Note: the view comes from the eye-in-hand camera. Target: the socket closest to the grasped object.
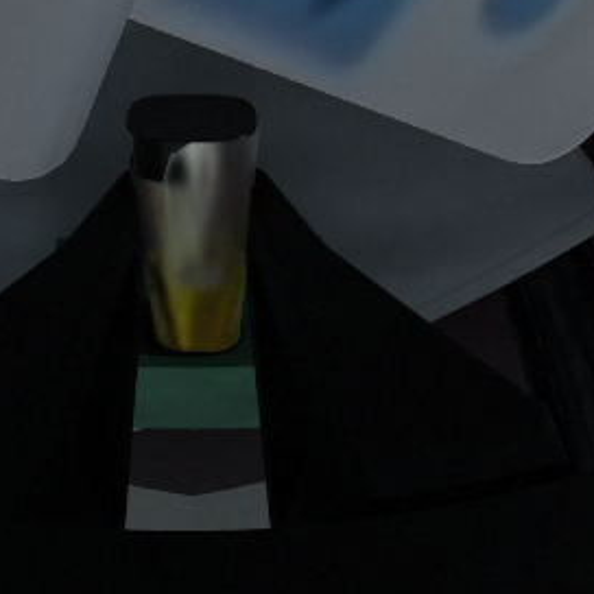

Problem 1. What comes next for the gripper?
Shift the grasped object 3.5 mm left and 4.2 mm away from the camera. Then push it straight in.
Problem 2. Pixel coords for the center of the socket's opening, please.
(183, 326)
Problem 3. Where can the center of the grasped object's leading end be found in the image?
(197, 335)
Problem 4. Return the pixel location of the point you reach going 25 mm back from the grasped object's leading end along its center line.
(196, 289)
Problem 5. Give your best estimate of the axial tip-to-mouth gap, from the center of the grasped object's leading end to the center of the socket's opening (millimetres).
2.5
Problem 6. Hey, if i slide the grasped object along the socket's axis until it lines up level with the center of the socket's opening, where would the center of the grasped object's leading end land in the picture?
(198, 339)
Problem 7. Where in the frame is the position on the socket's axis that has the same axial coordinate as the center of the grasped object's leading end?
(182, 322)
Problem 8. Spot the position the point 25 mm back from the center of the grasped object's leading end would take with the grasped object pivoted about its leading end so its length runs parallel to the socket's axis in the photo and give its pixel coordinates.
(194, 289)
